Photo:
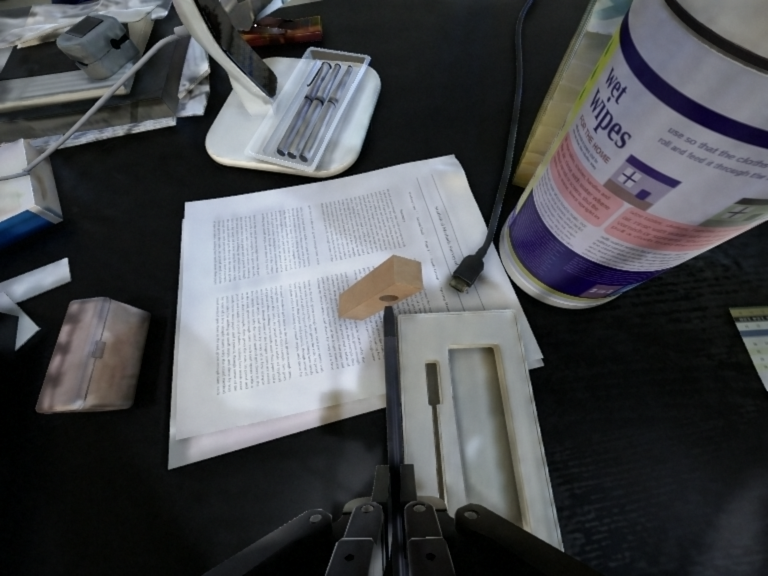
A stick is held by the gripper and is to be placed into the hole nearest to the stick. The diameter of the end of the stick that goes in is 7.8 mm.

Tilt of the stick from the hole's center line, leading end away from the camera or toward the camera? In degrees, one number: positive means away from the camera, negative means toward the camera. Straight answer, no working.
0
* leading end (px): (388, 305)
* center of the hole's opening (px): (388, 298)
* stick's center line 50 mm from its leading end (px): (392, 385)
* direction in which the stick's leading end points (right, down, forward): [-0.04, -0.93, 0.37]
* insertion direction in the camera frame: [-0.03, -0.93, 0.37]
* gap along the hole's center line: 6 mm
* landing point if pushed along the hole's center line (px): (388, 297)
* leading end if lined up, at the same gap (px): (389, 306)
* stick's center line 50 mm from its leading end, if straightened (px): (391, 385)
